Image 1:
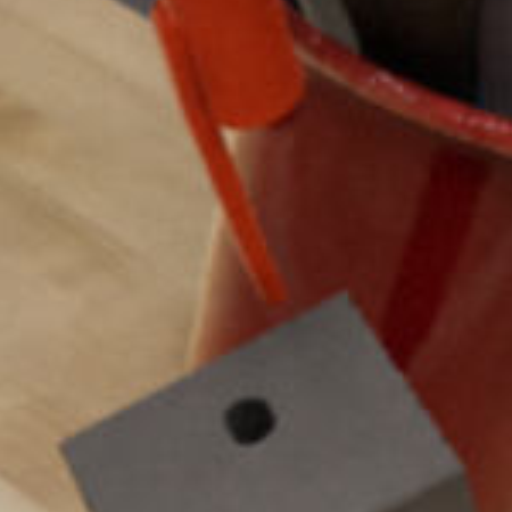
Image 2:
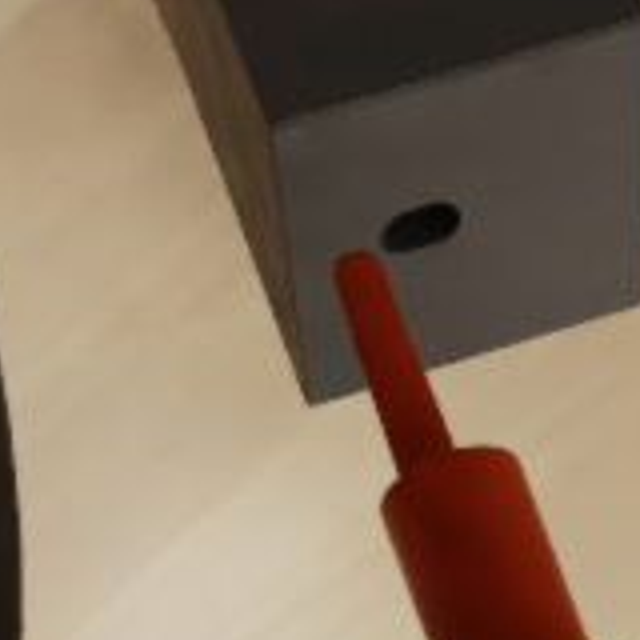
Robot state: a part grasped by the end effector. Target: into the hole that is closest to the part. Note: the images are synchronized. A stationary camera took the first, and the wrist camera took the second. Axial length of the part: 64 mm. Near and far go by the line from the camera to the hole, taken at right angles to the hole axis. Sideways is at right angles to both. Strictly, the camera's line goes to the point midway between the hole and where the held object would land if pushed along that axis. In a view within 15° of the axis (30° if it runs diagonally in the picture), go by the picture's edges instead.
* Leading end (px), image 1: (276, 300)
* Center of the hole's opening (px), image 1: (250, 420)
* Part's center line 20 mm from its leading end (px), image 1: (213, 146)
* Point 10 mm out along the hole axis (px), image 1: (220, 358)
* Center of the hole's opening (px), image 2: (420, 227)
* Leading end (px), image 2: (351, 257)
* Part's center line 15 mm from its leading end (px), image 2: (416, 432)
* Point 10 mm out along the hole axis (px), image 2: (465, 333)
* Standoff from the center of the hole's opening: 6.6 mm
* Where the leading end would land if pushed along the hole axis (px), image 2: (323, 187)
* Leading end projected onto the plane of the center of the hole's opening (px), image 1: (293, 342)

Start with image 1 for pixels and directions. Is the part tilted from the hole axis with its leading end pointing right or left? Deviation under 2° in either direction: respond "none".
none

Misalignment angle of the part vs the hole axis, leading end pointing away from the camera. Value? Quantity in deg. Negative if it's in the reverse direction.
-1

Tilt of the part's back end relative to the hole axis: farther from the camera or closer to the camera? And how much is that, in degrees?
1° farther

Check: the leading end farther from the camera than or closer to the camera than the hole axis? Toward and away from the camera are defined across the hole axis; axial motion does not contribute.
Farther

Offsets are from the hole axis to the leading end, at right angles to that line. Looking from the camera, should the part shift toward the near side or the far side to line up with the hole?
Near side
